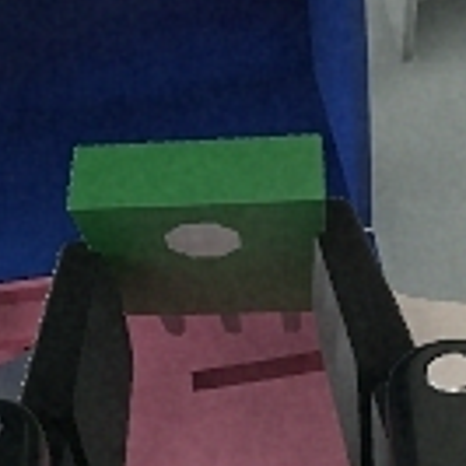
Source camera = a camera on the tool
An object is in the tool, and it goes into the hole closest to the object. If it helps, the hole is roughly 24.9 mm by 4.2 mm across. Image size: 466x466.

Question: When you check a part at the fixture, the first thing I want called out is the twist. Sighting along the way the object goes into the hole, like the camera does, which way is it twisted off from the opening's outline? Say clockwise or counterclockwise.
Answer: clockwise

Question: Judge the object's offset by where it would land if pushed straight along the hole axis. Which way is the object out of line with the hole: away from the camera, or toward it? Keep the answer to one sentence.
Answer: It is out of line away from the camera.

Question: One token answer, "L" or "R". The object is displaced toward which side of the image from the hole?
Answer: L

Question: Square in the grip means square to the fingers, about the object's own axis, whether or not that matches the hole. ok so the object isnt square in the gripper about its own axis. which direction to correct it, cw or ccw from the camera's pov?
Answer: ccw

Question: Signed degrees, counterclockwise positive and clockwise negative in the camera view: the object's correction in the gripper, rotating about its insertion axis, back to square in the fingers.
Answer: 7°

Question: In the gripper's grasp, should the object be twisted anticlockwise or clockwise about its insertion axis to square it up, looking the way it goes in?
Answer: Anticlockwise

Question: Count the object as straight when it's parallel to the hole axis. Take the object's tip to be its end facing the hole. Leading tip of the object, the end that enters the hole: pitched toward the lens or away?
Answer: Away

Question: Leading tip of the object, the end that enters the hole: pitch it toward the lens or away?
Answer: Toward the lens
